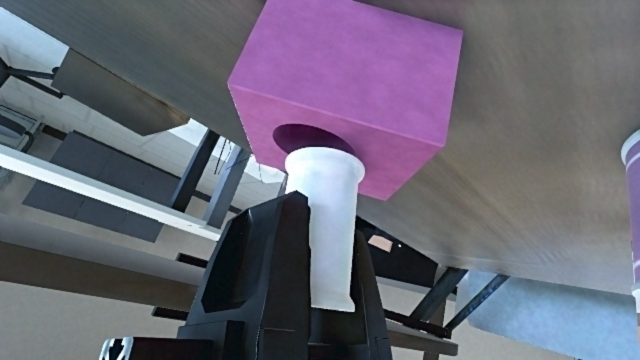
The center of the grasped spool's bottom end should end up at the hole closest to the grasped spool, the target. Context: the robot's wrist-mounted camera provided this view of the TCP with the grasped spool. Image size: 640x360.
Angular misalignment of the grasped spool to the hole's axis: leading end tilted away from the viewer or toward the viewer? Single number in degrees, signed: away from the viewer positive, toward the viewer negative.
+5
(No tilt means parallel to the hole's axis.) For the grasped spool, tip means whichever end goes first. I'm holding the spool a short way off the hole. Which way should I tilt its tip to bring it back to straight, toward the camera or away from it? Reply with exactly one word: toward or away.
toward
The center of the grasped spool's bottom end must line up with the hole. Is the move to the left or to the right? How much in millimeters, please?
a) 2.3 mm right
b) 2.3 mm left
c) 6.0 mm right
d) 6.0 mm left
d
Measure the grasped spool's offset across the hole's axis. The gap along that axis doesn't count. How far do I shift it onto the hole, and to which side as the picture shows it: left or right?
6.0 mm to the left
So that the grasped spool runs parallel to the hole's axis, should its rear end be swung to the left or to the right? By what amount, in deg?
8 deg left
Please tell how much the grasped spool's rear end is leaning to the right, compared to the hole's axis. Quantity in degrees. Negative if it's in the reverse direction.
+8
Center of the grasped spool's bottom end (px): [324, 167]
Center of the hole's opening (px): [314, 148]
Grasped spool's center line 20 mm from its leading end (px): [318, 218]
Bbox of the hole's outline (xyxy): [272, 123, 356, 168]
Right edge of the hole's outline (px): [355, 162]
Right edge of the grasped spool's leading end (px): [363, 174]
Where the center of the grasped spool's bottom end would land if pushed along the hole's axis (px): [329, 153]
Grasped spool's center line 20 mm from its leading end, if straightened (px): [309, 217]
